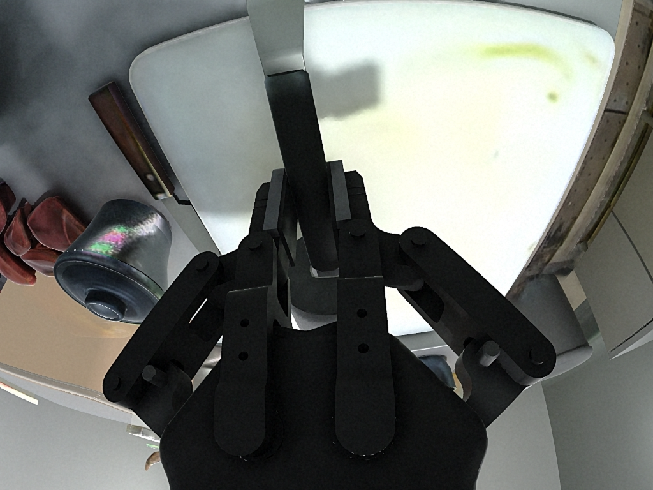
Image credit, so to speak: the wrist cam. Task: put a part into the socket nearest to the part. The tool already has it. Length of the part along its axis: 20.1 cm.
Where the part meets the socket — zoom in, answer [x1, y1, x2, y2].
[280, 170, 460, 350]
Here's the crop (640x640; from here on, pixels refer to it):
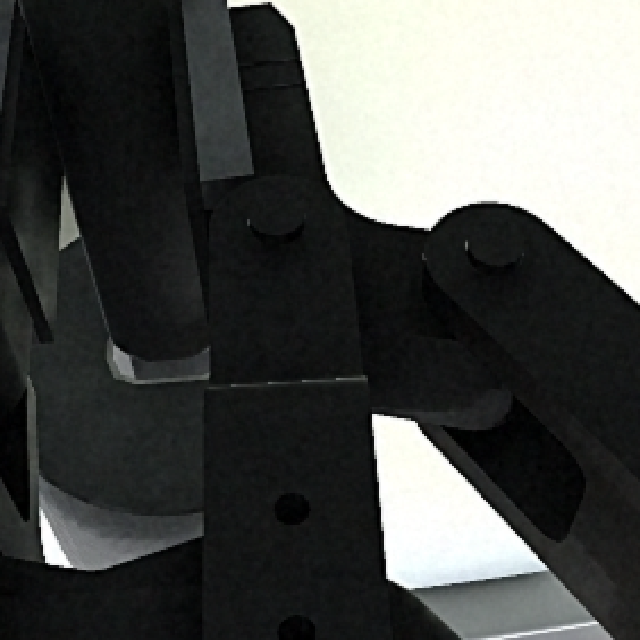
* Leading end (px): (170, 341)
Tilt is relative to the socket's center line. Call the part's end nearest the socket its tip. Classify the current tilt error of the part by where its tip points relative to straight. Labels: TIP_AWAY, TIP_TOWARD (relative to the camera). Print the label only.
TIP_TOWARD
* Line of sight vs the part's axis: 39°
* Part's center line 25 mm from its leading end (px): (144, 225)
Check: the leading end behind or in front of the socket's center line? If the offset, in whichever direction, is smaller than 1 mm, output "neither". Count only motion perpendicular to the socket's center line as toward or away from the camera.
In front
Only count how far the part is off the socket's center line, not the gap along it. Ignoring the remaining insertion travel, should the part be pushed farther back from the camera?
Yes.
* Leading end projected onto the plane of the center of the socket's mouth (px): (179, 388)
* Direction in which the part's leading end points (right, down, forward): [0.14, 0.67, 0.73]
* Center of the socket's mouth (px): (170, 346)
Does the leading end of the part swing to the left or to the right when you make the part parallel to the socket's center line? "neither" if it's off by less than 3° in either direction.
neither
